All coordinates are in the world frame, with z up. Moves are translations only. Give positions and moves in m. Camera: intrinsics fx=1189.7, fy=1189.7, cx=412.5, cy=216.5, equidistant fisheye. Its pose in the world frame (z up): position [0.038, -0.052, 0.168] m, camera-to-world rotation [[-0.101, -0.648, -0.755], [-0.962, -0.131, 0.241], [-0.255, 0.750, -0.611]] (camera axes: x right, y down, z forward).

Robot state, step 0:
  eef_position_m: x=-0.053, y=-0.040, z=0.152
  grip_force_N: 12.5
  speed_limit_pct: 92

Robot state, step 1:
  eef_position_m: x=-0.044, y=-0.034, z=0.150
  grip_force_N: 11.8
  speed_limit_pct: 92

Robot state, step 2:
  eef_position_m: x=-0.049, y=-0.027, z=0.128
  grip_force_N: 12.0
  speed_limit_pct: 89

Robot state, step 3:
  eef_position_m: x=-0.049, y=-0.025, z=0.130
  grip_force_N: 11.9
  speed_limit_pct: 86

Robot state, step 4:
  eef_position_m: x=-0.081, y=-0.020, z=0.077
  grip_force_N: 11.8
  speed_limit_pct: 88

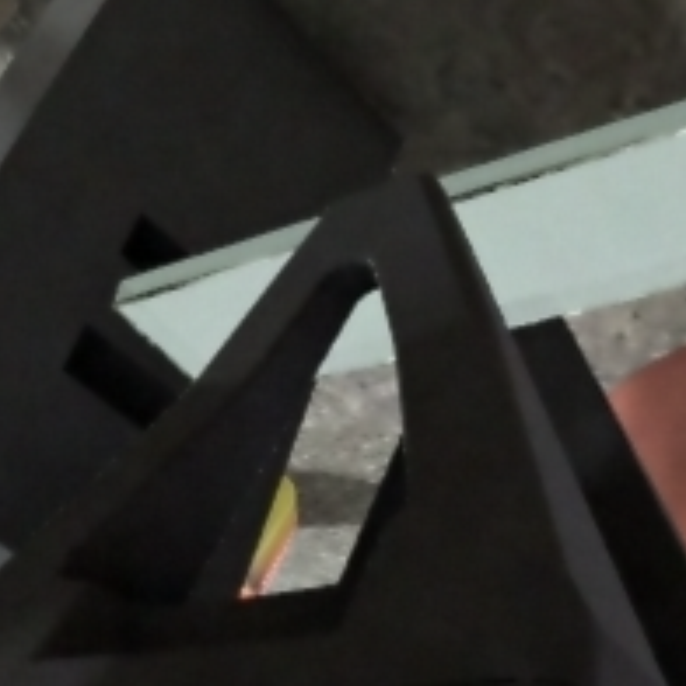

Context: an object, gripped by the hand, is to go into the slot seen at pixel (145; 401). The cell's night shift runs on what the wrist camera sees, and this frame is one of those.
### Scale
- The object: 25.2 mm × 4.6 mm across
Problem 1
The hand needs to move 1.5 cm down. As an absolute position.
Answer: x=-0.081, y=-0.020, z=0.062
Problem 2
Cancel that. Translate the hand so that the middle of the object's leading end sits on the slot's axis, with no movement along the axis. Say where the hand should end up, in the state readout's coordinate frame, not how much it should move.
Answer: x=-0.084, y=-0.022, z=0.084
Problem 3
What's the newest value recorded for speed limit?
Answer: 88%
